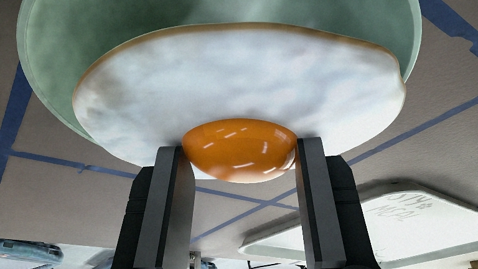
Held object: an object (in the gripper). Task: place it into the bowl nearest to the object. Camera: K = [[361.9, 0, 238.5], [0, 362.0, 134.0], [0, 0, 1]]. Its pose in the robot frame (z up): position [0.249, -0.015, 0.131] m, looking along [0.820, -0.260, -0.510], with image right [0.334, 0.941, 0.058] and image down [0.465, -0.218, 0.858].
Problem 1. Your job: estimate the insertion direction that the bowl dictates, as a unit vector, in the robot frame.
[0.00, 0.00, -1.00]
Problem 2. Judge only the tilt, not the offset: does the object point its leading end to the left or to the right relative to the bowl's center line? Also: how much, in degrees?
right, 1.2°
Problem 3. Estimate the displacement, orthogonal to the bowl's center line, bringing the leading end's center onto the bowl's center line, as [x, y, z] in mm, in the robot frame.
[-1.6, -4.4, 0.0]
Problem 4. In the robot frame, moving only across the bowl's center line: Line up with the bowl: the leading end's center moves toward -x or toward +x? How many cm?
-x, 0.16 cm
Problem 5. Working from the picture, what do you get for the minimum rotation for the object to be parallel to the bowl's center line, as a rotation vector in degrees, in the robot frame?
[-3, -7, 0]
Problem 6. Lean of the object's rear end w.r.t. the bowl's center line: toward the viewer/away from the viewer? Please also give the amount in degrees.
away, 7.4°
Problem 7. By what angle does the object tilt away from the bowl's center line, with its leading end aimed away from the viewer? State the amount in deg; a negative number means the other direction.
-7.4
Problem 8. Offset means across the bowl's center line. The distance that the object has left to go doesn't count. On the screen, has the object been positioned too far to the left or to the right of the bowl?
It has been positioned too far to the right.
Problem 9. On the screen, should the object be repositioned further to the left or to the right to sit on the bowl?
It should be repositioned further to the left.
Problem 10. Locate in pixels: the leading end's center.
[242, 119]
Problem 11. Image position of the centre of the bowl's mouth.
[225, 91]
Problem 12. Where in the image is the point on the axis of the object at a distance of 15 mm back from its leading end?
[244, 165]
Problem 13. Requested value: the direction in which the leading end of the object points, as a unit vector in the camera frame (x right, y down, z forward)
[-0.04, -0.92, 0.40]
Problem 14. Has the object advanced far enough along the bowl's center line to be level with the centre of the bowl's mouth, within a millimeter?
no
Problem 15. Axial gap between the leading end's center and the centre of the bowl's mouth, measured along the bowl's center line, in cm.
1.11 cm
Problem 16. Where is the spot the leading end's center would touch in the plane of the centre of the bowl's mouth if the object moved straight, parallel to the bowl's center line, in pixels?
[240, 91]
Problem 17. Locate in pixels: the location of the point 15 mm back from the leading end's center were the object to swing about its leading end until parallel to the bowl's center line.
[245, 163]
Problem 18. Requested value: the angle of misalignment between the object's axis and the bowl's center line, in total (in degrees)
7.5°
